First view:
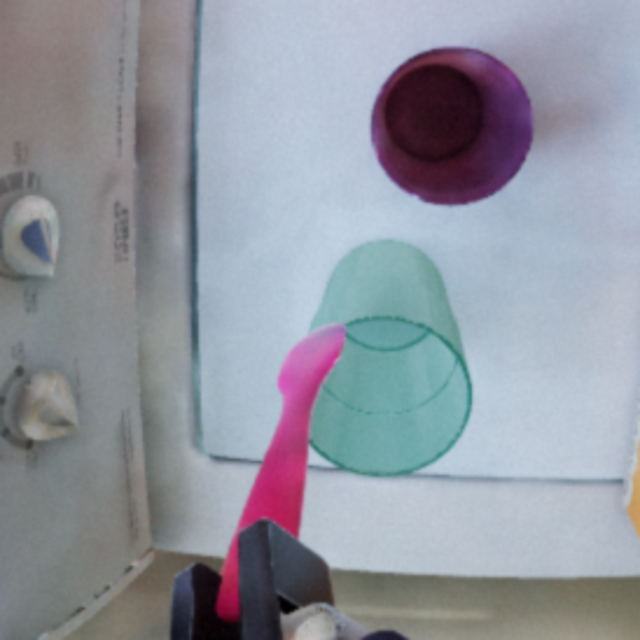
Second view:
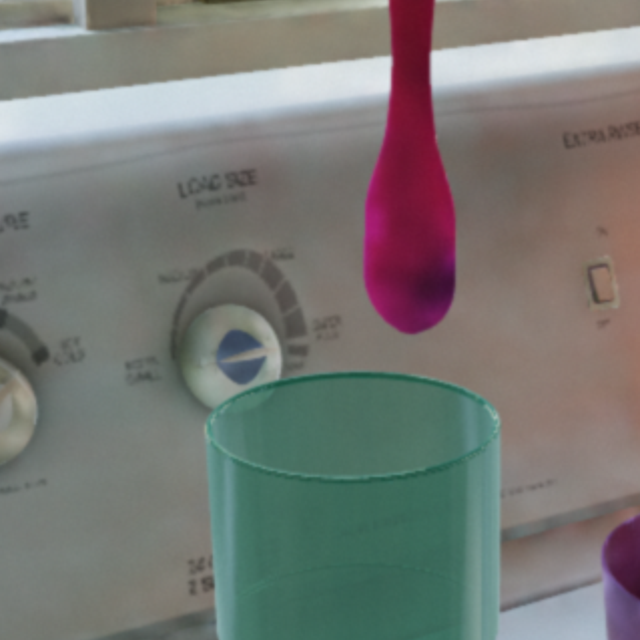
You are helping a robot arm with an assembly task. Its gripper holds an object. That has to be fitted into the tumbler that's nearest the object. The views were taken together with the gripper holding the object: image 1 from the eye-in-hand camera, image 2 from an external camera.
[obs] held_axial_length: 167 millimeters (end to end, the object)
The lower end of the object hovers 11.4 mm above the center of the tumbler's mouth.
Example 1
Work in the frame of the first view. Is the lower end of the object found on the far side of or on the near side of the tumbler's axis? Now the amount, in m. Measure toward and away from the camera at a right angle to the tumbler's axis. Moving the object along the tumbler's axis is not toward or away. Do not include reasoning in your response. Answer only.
Near side, 0.0309 m
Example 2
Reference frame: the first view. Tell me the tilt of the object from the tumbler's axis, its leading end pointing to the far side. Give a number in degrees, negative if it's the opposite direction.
0
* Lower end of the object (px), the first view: [318, 332]
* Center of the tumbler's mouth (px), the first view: [381, 400]
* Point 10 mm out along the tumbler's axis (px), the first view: [381, 410]
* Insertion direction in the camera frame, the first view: [0.01, -0.22, 0.98]
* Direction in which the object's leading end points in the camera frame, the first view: [0.00, -0.21, 0.98]
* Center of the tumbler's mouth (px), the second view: [353, 422]
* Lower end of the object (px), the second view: [408, 332]
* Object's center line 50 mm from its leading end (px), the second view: [409, 157]
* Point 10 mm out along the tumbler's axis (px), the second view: [352, 386]
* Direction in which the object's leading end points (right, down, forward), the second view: [0.00, 0.94, 0.35]
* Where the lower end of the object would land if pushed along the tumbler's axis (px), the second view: [409, 370]
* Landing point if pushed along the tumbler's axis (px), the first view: [321, 322]
